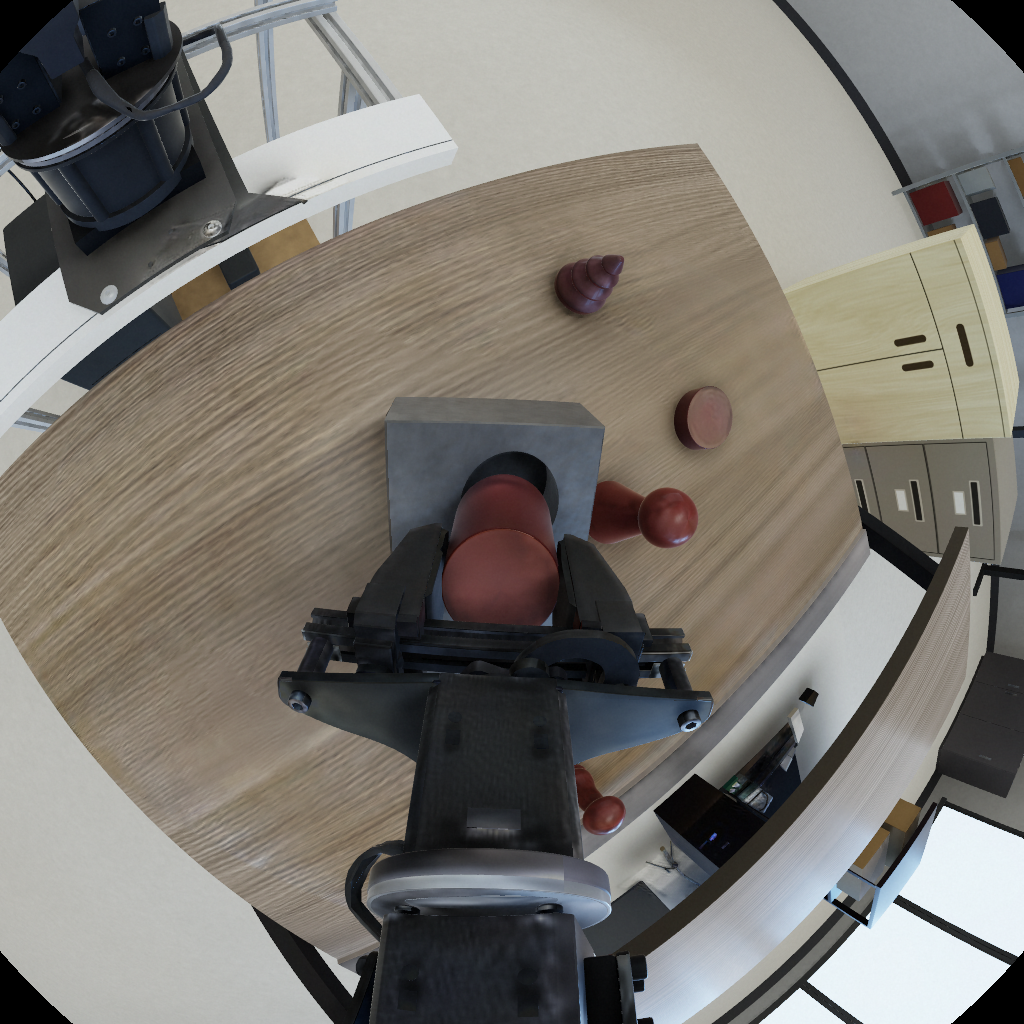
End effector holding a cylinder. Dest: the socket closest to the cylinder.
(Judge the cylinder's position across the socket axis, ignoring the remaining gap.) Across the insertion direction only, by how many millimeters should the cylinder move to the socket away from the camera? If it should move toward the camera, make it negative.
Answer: -6.1 mm

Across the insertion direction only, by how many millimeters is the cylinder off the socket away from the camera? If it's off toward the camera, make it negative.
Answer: +6.1 mm

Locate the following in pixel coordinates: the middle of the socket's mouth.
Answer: (509, 506)

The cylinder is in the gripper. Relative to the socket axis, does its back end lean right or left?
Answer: Left

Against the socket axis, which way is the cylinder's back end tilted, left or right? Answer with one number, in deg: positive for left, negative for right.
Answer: 6

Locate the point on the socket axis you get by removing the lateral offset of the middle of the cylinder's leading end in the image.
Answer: (510, 508)

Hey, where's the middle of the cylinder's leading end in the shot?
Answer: (502, 525)

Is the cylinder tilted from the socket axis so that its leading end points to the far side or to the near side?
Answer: Far side

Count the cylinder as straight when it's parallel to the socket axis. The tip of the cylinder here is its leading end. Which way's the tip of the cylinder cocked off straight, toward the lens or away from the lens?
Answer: Away
